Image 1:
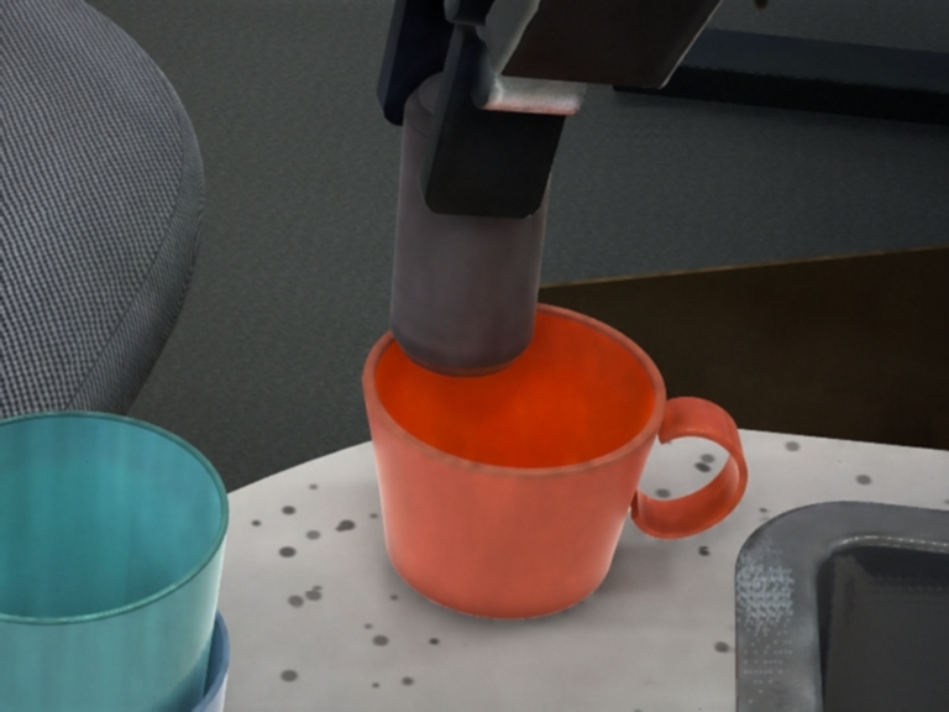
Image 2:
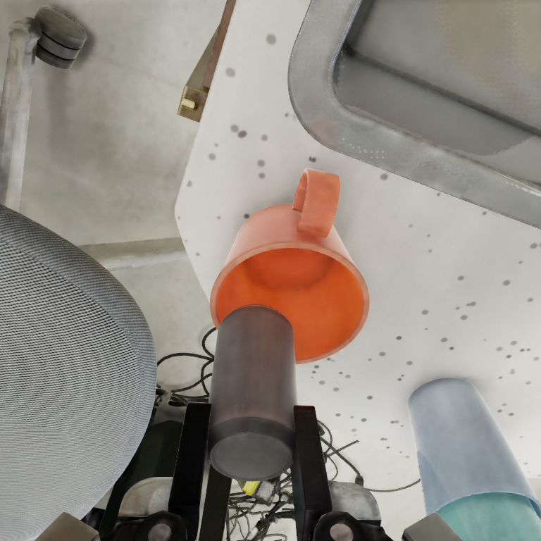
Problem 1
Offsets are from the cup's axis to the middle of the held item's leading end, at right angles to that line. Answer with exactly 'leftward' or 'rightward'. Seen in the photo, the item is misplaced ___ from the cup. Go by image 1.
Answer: leftward

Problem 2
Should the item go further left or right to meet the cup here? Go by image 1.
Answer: right

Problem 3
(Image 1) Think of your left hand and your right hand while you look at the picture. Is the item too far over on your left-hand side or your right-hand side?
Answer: It's too far over on the left-hand side.

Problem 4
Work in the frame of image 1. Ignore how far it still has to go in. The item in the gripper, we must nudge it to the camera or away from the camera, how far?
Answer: To the camera, 9 mm.

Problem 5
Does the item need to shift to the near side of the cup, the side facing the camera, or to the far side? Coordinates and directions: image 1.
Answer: near

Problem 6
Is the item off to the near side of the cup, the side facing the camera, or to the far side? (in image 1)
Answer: far
